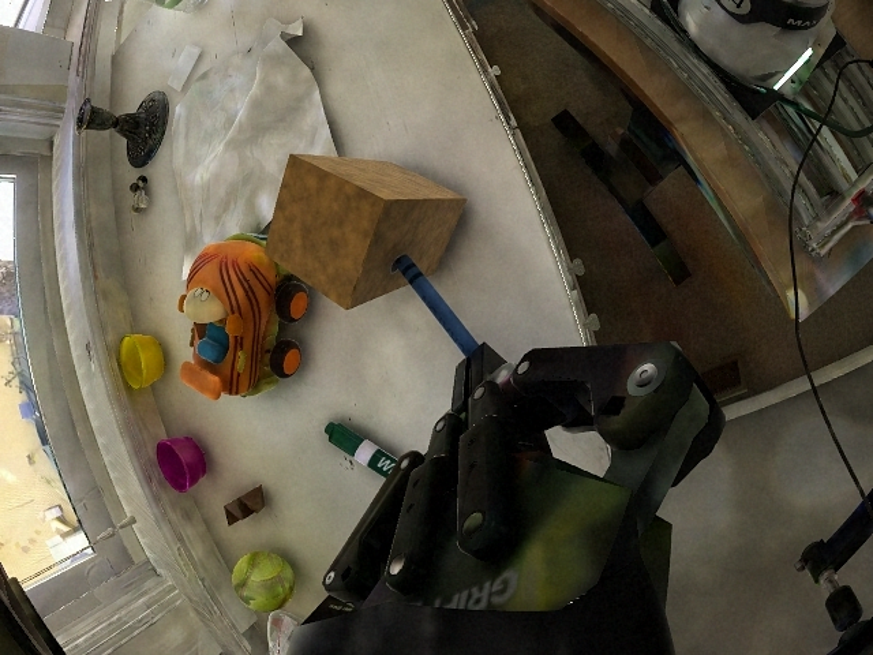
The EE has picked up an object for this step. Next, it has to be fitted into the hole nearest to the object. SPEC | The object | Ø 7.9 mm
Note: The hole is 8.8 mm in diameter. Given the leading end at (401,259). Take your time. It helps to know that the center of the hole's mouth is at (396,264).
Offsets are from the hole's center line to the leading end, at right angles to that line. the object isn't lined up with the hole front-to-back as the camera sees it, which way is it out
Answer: forward, toward the camera

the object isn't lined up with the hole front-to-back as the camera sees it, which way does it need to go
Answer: back, away from the camera

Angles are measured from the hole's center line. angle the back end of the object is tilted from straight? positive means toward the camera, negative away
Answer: +4°

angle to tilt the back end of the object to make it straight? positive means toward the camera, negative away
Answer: -4°

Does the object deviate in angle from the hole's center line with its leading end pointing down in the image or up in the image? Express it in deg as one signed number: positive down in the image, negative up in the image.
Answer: -20

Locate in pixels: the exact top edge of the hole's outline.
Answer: (401,256)

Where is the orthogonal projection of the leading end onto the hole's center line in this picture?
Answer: (399,266)

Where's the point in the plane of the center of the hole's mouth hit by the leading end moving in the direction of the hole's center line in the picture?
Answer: (398,257)
